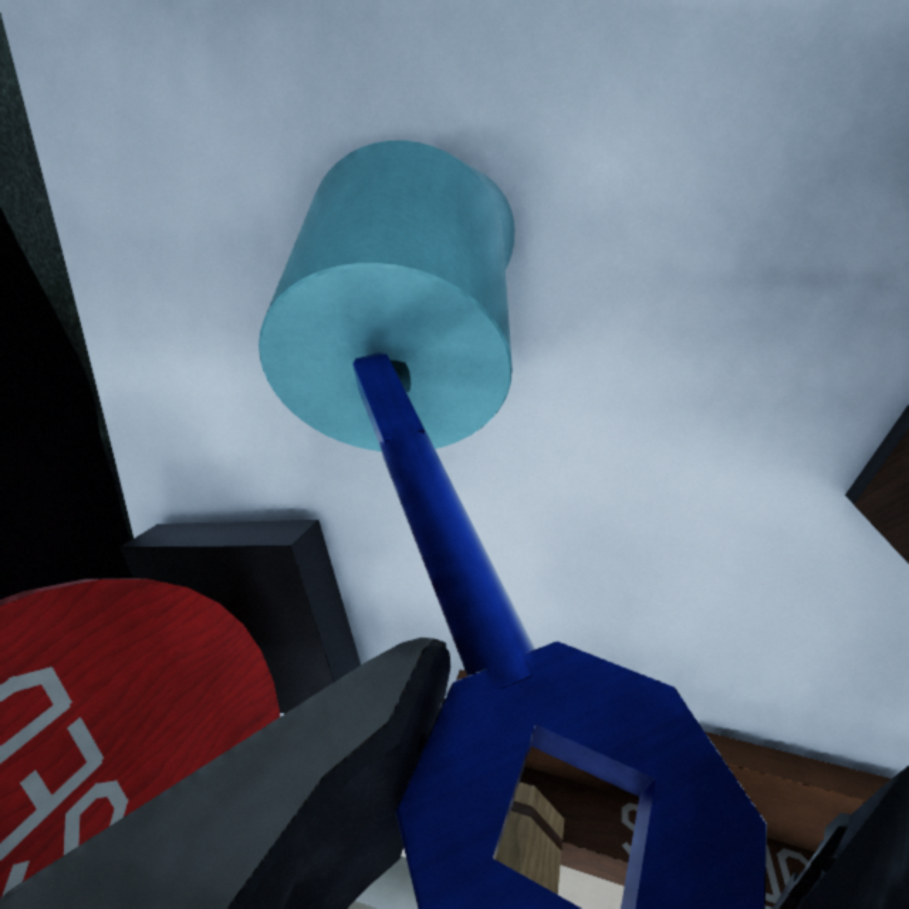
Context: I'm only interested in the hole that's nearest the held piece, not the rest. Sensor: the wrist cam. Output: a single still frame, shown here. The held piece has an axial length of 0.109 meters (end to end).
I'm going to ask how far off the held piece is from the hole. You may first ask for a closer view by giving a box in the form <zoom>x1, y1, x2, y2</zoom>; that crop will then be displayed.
<zoom>280, 300, 460, 480</zoom>
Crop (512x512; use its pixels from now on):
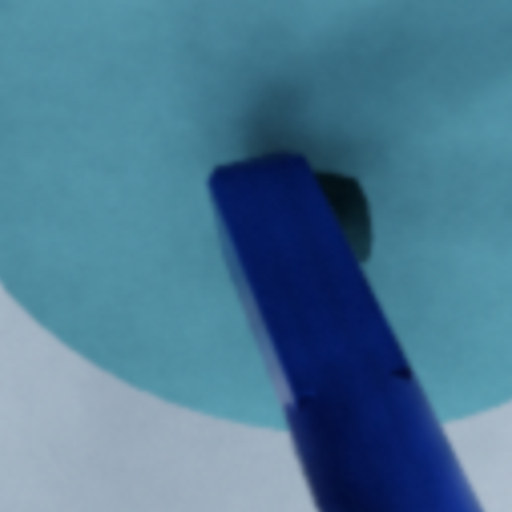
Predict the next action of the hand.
Swing the held piece's back end 19 degrees left and 14 degrees to the far side, pivoting on its leading end. Move the held piece 4.5 mm right and 4.9 mm to the far side. Then push it straight in.
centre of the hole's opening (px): (305, 221)
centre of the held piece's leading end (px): (255, 189)
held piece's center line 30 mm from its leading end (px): (360, 425)
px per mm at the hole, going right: 11.9
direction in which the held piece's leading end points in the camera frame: [-0.35, -0.64, 0.68]
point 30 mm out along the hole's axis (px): (262, 510)
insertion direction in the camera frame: [0.02, -0.79, 0.61]
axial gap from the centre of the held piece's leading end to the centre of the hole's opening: 2.4 mm
